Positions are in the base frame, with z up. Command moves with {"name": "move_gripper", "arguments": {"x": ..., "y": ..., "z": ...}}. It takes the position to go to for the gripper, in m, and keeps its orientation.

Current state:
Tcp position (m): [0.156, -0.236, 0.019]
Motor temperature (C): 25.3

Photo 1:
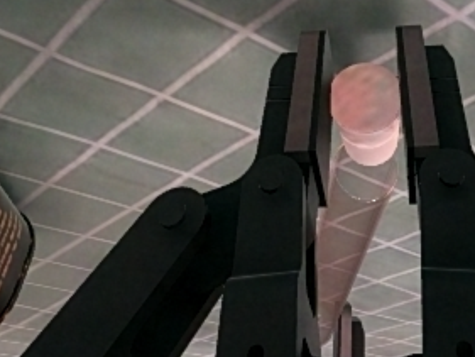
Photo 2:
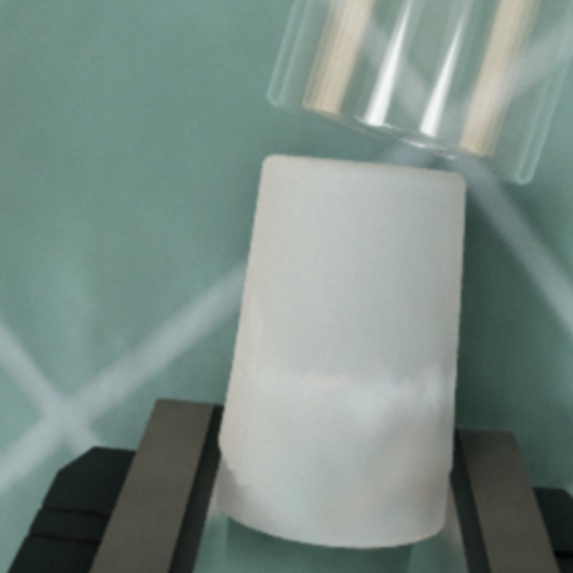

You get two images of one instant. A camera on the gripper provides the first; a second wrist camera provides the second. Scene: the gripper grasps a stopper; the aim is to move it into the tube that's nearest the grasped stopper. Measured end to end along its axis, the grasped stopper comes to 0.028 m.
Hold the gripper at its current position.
{"name": "move_gripper", "arguments": {"x": 0.156, "y": -0.236, "z": 0.019}}
